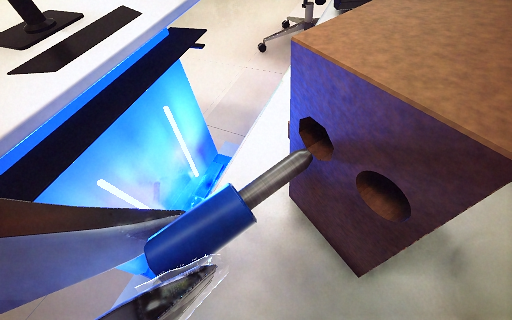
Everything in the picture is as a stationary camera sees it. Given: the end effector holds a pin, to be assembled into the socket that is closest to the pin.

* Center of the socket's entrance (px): (314, 139)
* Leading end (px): (308, 153)
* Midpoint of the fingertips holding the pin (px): (193, 242)
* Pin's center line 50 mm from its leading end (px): (193, 237)
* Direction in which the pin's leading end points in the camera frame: [0.81, -0.57, 0.15]
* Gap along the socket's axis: 2.7 mm
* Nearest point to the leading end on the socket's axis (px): (308, 143)
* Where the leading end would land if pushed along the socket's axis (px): (314, 150)

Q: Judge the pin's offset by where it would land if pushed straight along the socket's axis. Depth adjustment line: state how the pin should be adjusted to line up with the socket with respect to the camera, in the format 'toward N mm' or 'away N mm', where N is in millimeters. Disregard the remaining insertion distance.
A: toward 4.2 mm

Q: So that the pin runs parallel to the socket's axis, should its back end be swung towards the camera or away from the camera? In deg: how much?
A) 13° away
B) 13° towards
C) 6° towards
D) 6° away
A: C

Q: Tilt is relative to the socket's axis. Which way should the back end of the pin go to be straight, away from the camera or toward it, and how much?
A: Toward the camera, 6 degrees.

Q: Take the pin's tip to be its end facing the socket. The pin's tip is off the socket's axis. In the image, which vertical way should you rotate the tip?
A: Down

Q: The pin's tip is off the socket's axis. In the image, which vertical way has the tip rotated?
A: Up
